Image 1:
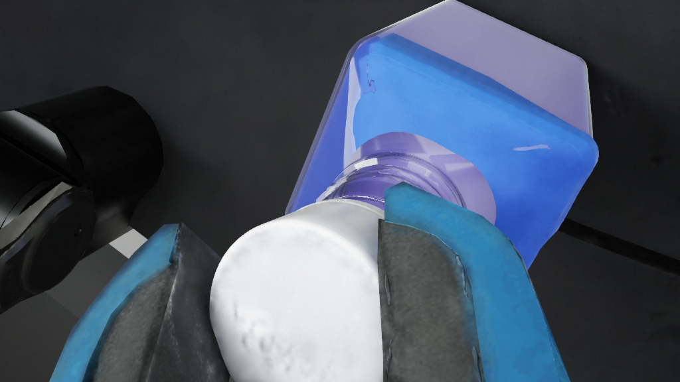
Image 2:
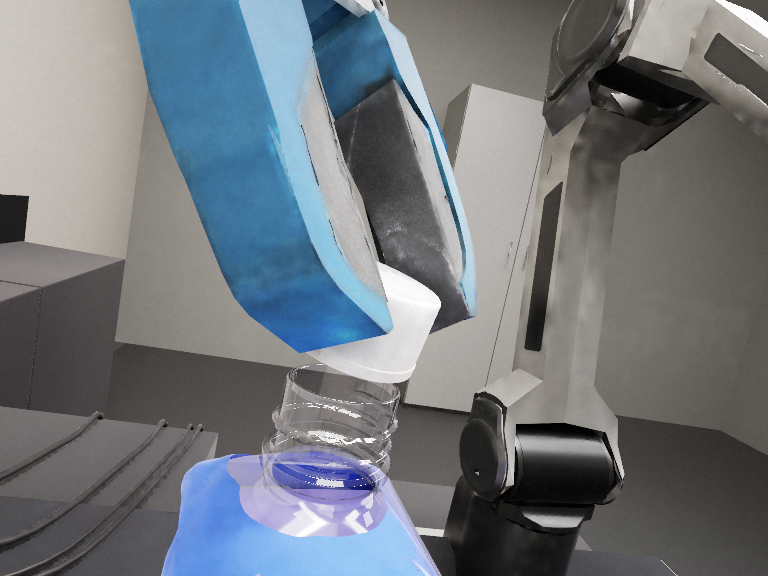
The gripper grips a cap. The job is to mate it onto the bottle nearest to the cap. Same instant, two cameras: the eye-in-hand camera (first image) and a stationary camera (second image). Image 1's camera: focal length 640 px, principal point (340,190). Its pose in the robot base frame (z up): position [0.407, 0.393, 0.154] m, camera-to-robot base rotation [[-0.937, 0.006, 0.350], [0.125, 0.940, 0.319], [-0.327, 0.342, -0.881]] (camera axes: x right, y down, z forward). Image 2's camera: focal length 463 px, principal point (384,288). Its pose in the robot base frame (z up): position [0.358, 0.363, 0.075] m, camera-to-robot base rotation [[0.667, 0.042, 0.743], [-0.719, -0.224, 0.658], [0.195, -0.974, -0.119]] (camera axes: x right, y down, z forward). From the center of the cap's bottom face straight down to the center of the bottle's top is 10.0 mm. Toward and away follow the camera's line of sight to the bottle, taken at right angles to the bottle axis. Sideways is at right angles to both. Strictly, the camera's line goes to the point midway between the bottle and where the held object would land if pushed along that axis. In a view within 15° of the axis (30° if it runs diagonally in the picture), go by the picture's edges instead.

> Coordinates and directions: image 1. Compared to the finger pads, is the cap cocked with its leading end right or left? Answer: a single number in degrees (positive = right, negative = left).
5
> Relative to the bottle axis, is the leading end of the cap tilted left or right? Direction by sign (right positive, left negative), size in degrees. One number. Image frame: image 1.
11
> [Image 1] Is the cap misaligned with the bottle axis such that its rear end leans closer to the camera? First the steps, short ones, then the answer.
Leading end at (345,291)
20 mm back along its center line: (302,319)
If it were straight, that would be at (311,342)
The difference has a component of 11.5 px closer to the camera
At about 4.18 px/mm, that's 11.5 / 4.18 = 2.8 mm
Its rear end leans asin(2.8 / 20) = 8° that way, so its leading end points farther from the camera
=> yes
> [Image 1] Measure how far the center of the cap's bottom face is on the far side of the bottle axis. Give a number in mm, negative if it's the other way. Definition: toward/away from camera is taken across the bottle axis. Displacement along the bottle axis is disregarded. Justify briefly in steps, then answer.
Image 1: leading end at (345,291), bottle at (364,261)
Image 2: leading end at (349,345), bottle at (344,380)
Let g be the gap along the axis, d the offset away from image 1's camera, and s the offset to the right in image 1
s ≈ 0.4 mm
In image 1 it looks 7.6 mm out along the axis: 0.53 g + 0.85 d = 7.6
In image 2 it looks 10.4 mm out along the axis: 0.95 g + 0.32 d - 0.05 s = 10.4
Solving: g = 10.1 mm, d = 2.7 mm
=> 2.7
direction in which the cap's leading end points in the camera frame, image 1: [0.41, -0.12, 0.90]
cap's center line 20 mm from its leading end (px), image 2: (375,284)
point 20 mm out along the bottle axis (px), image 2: (357,314)
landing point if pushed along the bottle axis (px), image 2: (342,377)
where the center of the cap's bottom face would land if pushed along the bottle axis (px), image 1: (359,270)
